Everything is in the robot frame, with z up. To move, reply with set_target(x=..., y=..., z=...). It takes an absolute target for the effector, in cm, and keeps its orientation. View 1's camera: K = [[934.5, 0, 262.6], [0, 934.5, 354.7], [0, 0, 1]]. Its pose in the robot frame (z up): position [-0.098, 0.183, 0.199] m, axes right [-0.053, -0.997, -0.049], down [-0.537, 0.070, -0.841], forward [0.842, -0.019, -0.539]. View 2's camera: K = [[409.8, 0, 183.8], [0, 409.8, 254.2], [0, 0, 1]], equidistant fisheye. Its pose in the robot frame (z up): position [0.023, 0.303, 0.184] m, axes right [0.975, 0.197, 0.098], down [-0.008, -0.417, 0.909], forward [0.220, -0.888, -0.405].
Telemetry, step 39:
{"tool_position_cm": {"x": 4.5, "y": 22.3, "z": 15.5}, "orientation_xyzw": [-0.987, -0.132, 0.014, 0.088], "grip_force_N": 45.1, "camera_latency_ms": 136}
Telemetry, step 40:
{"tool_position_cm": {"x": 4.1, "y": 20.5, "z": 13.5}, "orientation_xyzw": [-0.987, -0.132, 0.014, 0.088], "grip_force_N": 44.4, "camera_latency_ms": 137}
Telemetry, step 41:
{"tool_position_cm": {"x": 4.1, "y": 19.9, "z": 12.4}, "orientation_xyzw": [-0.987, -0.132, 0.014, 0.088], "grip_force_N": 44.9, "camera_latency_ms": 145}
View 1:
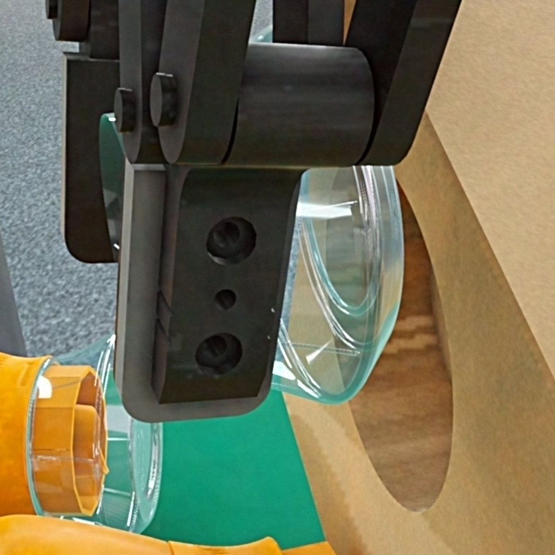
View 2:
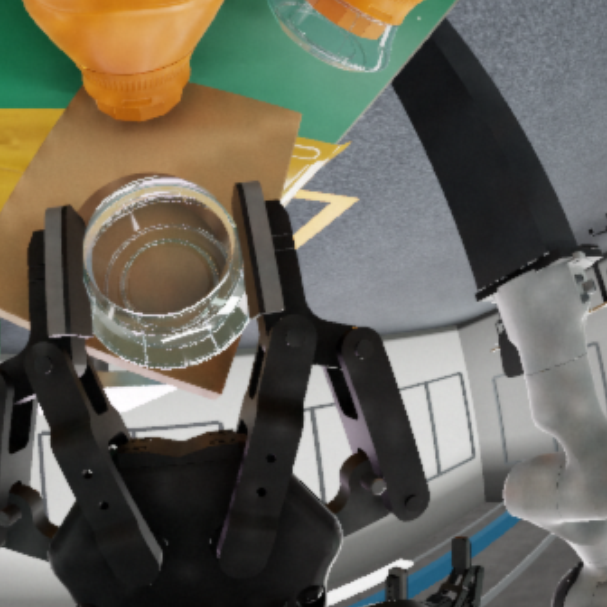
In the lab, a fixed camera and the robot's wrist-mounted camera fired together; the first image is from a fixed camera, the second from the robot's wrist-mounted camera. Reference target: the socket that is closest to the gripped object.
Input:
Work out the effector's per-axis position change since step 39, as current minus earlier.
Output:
{"x": -0.4, "y": -2.4, "z": -3.1}

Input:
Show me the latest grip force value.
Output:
44.9 N

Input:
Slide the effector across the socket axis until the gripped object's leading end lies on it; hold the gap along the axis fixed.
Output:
set_target(x=3.4, y=19.8, z=10.3)
